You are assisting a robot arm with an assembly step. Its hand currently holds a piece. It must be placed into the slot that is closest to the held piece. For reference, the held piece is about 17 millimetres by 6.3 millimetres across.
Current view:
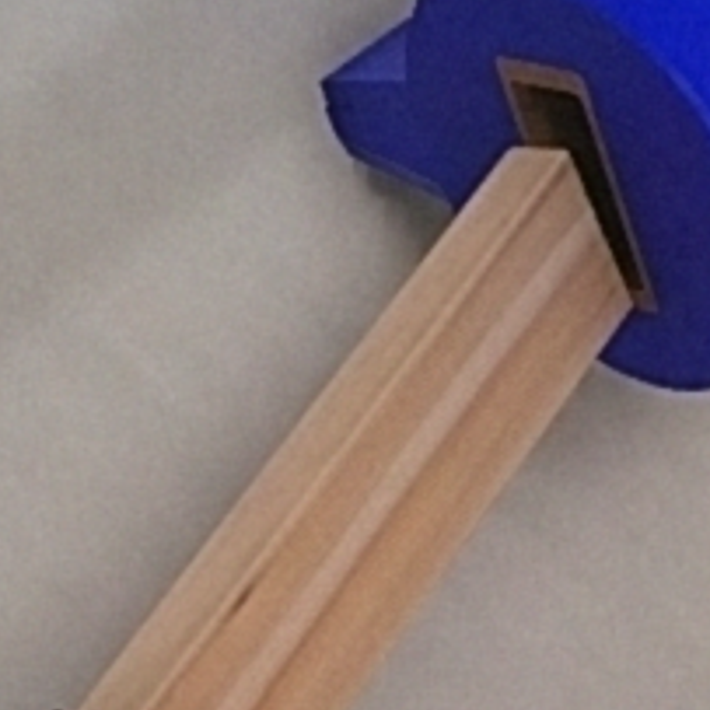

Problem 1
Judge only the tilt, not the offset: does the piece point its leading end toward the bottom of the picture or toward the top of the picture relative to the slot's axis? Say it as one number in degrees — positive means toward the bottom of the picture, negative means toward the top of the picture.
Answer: -13
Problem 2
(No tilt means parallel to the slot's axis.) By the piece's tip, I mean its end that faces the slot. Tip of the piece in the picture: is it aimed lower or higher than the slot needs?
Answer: higher
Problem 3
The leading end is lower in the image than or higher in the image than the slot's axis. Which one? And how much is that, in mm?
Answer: lower, 2.4 mm
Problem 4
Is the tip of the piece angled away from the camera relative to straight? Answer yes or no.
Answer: yes
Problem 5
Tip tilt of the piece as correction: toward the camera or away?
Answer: As correction, the tip should be tilted 8° toward the camera.
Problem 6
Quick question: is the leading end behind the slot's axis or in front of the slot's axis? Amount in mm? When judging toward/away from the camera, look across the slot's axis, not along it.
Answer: behind, 1.6 mm
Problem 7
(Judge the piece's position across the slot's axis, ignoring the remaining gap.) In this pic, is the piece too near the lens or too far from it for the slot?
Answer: Too far
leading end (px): (573,225)
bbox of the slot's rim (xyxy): [508, 79, 645, 292]
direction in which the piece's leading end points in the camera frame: [0.55, -0.72, 0.43]
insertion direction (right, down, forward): [0.75, -0.59, 0.31]
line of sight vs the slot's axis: 60 degrees
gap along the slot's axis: 1.6 mm
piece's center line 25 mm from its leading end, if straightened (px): (357,394)
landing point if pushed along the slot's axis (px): (587,215)
